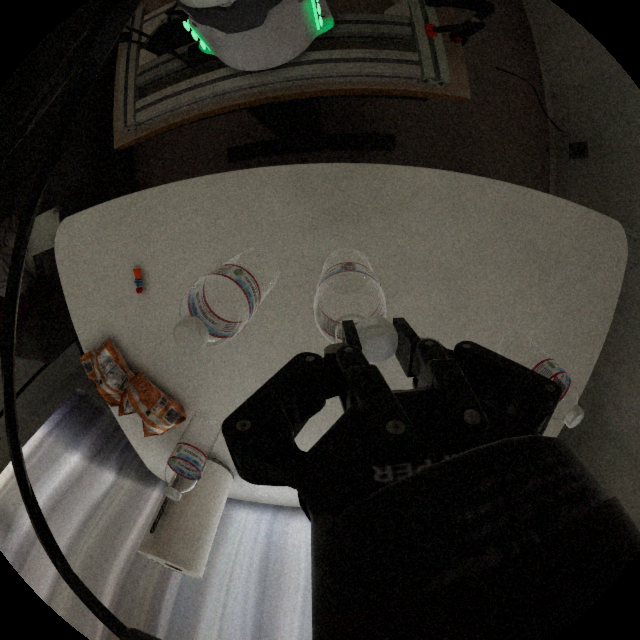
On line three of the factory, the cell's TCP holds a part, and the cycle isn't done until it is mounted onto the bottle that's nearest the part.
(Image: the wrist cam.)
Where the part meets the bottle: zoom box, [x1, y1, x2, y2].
[310, 260, 440, 390]
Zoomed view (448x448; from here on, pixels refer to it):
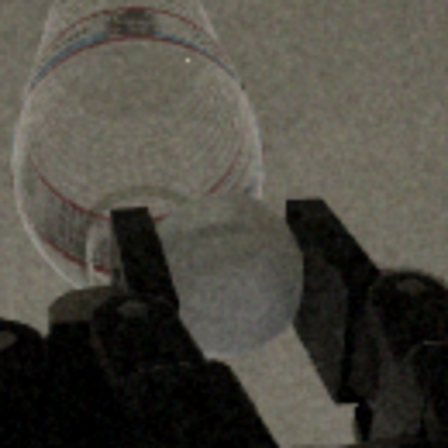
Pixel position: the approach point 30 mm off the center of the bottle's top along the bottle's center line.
(153, 360)
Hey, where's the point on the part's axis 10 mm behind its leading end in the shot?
(230, 289)
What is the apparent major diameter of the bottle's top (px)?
116 px
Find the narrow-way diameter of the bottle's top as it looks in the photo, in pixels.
100 px
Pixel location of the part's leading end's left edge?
(142, 278)
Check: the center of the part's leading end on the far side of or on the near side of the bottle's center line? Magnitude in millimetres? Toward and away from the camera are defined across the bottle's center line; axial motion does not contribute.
near side, 5.0 mm
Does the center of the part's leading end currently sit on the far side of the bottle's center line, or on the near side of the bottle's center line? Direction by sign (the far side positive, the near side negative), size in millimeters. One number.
-5.0
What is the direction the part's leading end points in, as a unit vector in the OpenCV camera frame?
[-0.02, -0.41, 0.91]
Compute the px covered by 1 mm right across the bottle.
5.2
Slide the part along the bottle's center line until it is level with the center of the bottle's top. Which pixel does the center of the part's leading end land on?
(213, 239)
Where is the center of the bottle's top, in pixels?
(146, 273)
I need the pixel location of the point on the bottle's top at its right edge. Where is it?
(203, 264)
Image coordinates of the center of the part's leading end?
(219, 262)
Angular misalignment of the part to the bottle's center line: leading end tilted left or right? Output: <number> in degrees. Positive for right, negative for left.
-5
